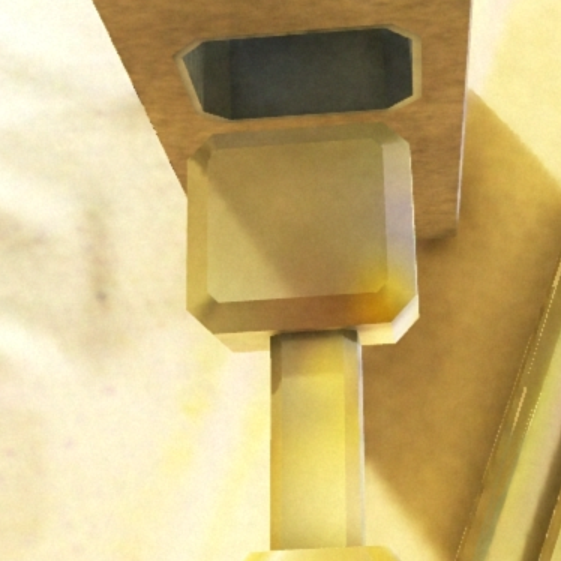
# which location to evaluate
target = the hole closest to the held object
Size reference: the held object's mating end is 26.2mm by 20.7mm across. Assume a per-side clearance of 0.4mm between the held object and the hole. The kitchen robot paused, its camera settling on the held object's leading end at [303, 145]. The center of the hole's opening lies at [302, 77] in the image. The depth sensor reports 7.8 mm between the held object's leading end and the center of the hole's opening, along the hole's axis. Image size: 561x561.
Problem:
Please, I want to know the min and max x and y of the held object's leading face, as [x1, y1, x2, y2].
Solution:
[197, 116, 399, 172]
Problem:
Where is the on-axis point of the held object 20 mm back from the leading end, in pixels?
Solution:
[310, 309]
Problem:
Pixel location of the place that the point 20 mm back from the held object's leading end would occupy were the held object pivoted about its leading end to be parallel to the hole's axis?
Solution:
[309, 304]
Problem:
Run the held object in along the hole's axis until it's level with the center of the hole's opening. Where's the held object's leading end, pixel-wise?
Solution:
[300, 88]
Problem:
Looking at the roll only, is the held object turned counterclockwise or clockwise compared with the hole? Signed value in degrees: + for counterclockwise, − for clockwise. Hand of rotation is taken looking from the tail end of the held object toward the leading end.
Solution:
1
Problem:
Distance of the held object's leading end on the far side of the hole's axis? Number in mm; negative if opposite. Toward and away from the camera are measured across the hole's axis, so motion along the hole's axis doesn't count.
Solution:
3
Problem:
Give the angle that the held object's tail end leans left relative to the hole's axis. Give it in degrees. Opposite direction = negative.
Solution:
0
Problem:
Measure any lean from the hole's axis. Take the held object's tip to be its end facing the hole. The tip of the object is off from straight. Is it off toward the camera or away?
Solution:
toward
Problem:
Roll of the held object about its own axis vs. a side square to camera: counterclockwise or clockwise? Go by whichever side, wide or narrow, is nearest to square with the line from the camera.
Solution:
counterclockwise
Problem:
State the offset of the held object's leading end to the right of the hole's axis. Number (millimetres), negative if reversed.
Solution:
0
